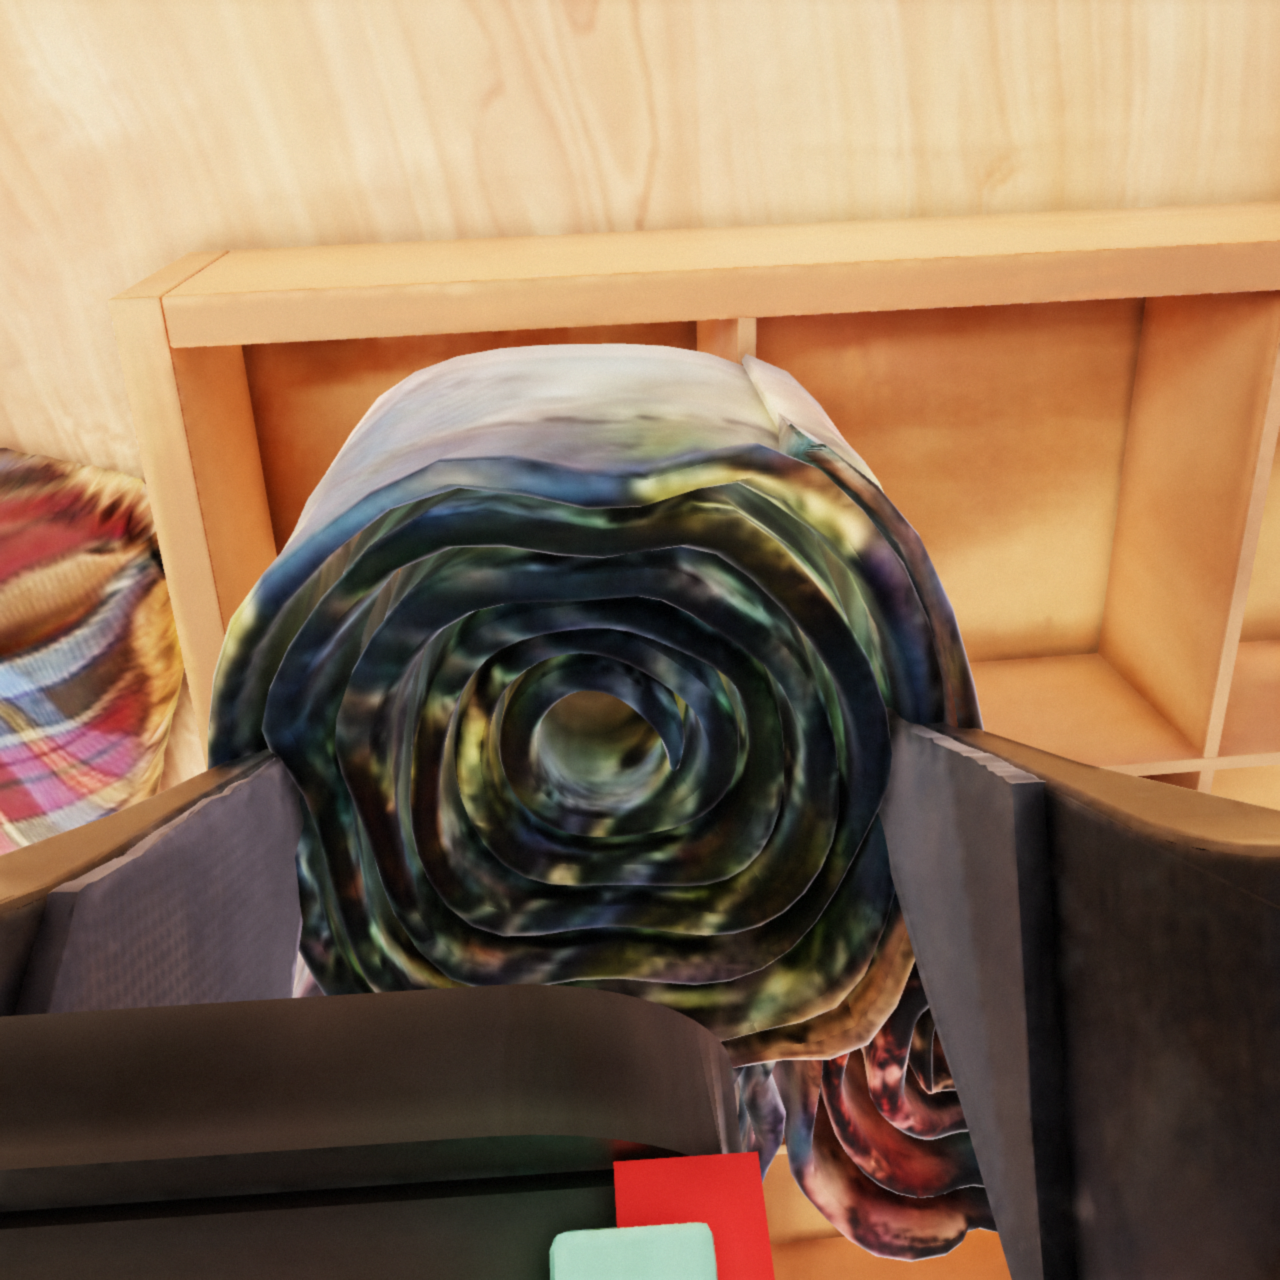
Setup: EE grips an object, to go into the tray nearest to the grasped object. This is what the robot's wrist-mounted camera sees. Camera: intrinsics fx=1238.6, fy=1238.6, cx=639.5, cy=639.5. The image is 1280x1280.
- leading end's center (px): (598, 598)
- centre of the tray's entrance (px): (483, 595)
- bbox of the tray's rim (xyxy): [167, 315, 740, 836]
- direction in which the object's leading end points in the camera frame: [-0.04, -0.42, 0.91]
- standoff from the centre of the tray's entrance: 4 mm
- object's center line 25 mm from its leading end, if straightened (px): (610, 669)
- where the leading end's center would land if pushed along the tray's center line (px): (596, 590)

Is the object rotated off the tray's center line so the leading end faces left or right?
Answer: right

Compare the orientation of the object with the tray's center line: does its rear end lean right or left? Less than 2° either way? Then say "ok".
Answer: left

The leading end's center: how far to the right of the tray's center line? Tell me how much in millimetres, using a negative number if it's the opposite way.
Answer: 18

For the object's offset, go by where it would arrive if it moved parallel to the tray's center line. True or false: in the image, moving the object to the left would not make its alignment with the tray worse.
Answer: True
